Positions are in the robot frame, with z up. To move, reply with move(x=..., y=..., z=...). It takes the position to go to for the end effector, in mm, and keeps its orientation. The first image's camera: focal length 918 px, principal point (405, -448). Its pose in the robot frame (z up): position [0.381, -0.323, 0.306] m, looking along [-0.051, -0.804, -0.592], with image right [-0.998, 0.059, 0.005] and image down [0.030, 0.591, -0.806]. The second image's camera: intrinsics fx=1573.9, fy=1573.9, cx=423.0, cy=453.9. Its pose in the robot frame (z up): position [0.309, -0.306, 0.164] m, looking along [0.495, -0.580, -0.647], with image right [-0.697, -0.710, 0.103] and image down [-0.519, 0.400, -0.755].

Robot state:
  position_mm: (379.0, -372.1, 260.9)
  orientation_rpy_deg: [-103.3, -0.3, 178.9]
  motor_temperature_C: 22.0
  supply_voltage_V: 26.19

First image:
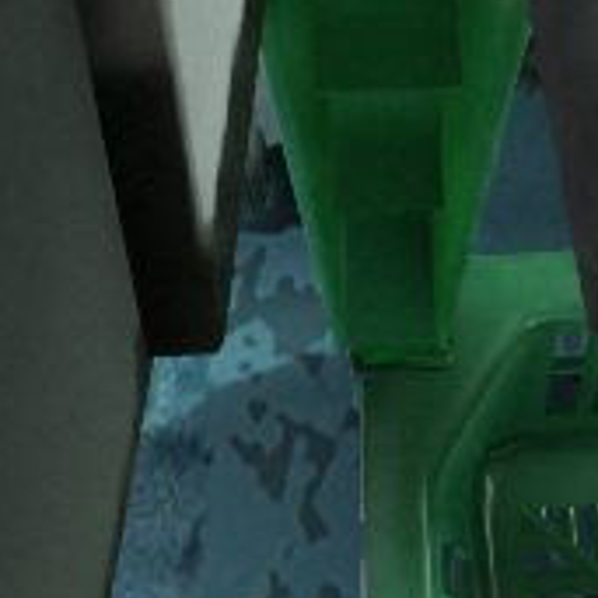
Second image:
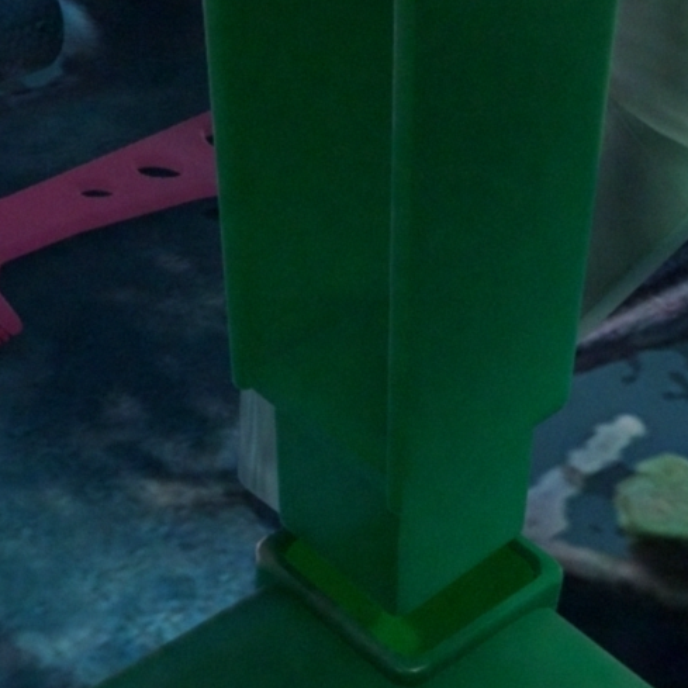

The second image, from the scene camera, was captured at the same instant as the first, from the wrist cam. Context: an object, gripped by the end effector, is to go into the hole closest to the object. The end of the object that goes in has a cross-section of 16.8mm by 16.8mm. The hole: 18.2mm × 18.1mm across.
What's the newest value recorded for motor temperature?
22.0 C
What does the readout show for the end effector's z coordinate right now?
260.9 mm
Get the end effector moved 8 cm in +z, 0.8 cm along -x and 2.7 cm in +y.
move(x=371.0, y=-345.1, z=340.9)
